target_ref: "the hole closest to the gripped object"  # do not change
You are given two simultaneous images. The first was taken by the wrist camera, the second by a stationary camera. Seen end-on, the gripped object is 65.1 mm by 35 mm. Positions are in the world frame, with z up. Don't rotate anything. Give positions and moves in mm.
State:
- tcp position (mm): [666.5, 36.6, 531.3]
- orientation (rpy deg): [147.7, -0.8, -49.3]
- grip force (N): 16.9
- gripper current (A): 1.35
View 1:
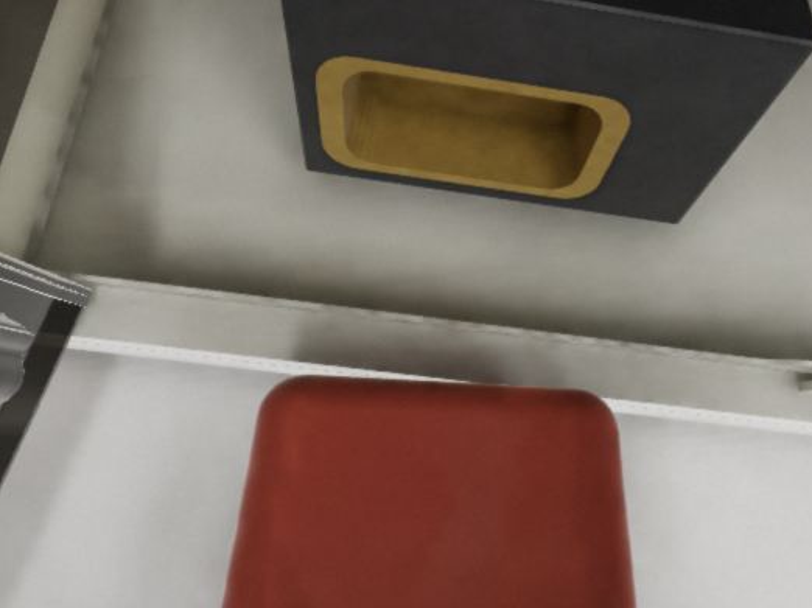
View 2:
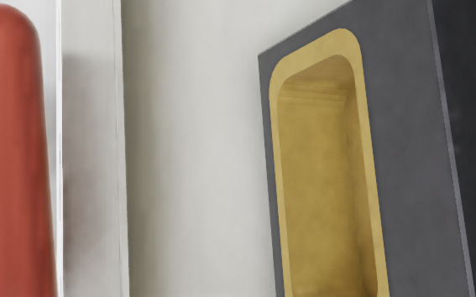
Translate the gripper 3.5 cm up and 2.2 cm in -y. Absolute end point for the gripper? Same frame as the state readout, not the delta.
[666.5, 14.6, 566.3]
